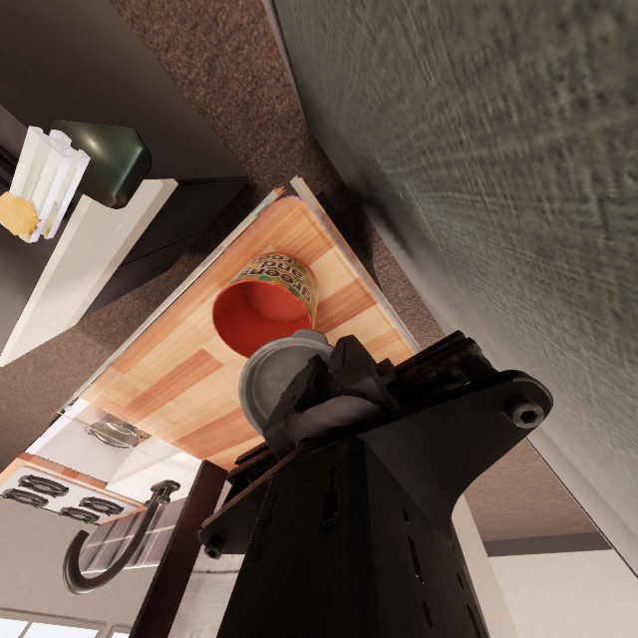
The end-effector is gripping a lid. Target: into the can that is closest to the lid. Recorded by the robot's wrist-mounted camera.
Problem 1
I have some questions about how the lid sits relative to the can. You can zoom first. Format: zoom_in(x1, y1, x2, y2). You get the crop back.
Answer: zoom_in(140, 110, 460, 430)
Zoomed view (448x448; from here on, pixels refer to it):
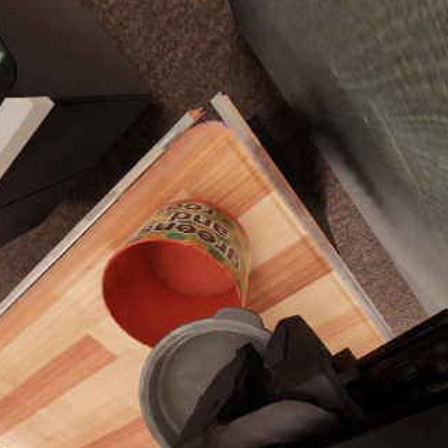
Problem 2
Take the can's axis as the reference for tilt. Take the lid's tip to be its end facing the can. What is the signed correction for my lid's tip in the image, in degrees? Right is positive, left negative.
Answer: -8°
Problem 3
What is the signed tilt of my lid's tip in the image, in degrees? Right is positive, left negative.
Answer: 8°
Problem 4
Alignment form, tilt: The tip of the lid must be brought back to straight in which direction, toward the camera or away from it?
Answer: The tip must be brought back 22° toward the camera.
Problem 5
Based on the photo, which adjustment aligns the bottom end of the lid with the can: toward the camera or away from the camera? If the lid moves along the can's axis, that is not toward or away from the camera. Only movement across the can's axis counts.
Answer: Toward
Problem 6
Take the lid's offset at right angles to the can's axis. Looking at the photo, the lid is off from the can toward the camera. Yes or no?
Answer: No
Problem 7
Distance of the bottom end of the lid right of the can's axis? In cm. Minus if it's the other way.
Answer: +3.27
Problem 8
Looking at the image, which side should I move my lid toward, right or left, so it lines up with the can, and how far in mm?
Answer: Left, 32.7 mm
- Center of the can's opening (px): (172, 304)
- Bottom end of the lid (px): (225, 393)
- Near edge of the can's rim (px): (185, 244)
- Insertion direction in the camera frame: [0.07, -0.55, 0.83]
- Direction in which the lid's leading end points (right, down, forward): [0.09, -0.18, 0.98]
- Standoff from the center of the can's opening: 2.97 cm
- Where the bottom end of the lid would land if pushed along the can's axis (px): (234, 342)
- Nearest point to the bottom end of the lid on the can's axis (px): (148, 350)
